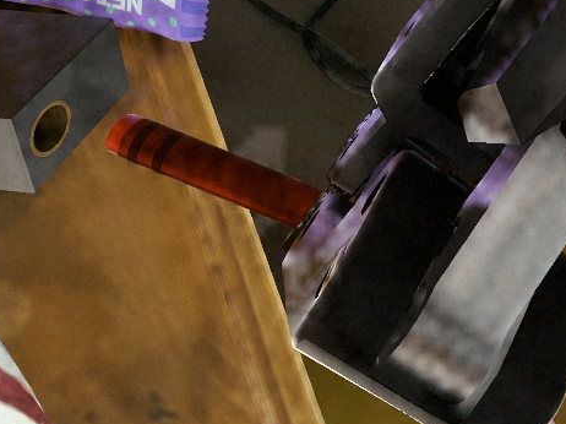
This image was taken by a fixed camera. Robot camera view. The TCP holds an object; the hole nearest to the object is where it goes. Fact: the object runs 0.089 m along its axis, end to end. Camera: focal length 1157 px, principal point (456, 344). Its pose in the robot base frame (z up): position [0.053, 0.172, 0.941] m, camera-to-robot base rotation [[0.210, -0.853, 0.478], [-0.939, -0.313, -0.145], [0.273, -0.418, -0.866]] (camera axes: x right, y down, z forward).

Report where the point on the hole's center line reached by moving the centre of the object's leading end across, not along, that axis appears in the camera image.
(104, 133)

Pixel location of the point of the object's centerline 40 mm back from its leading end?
(302, 206)

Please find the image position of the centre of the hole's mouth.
(50, 128)

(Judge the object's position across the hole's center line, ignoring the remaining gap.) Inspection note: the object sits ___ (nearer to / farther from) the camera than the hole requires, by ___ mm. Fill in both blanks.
Farther from, 5.5 mm

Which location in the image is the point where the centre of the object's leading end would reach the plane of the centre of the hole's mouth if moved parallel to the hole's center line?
(66, 126)

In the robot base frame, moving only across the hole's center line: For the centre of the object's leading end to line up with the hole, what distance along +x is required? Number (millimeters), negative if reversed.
-3.9

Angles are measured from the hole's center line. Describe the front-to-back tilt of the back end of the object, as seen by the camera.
Leaning away from the camera

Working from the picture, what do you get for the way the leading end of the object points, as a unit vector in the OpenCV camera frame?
[-0.92, -0.38, 0.09]

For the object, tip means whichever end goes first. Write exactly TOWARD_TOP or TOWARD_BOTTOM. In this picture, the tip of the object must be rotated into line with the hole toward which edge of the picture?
TOWARD_BOTTOM

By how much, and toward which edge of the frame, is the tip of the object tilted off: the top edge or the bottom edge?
16° toward the top edge

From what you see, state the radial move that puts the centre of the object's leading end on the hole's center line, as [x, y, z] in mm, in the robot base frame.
[-3.9, 1.5, 3.6]

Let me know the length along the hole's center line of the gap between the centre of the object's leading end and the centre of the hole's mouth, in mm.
11.6 mm

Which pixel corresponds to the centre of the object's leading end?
(119, 131)

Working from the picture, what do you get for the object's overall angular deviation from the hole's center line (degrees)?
16°

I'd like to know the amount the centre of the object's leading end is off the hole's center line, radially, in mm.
5.5 mm
